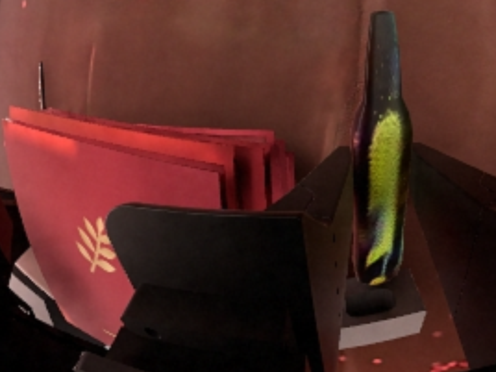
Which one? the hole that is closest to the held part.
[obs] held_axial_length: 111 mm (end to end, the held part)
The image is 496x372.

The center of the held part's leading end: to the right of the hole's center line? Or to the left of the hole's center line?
right
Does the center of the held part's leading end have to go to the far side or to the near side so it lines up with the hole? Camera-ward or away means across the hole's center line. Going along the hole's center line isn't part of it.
near side
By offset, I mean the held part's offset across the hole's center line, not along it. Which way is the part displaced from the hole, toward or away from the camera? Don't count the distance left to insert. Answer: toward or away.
away
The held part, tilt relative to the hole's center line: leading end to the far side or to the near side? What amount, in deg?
near side, 1 degree
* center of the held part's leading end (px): [376, 280]
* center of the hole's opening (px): [370, 302]
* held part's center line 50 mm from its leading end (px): [380, 196]
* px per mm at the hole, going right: 2.4
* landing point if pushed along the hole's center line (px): [376, 281]
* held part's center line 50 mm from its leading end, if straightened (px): [381, 198]
